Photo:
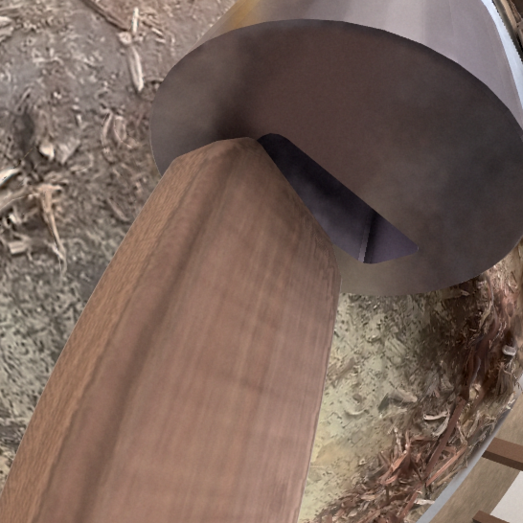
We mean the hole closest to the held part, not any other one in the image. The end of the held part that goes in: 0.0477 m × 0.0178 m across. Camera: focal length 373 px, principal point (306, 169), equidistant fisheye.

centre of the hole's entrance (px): (328, 210)
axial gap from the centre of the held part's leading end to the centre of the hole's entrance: 2.1 mm

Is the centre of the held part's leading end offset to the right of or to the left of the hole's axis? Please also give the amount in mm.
left, 13.0 mm

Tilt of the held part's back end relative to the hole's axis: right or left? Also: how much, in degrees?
right, 3 degrees

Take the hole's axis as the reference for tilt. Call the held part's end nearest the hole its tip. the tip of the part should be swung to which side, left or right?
right
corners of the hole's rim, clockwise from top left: (223, 165), (272, 126), (423, 250), (366, 266)

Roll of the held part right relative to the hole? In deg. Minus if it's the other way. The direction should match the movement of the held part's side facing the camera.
17
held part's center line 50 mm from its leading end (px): (204, 418)
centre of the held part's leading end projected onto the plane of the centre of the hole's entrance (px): (275, 195)
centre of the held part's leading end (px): (272, 202)
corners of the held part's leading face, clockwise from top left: (198, 150), (250, 128), (337, 245), (289, 255)

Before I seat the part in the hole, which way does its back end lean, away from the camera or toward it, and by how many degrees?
Toward the camera, by 8 degrees.
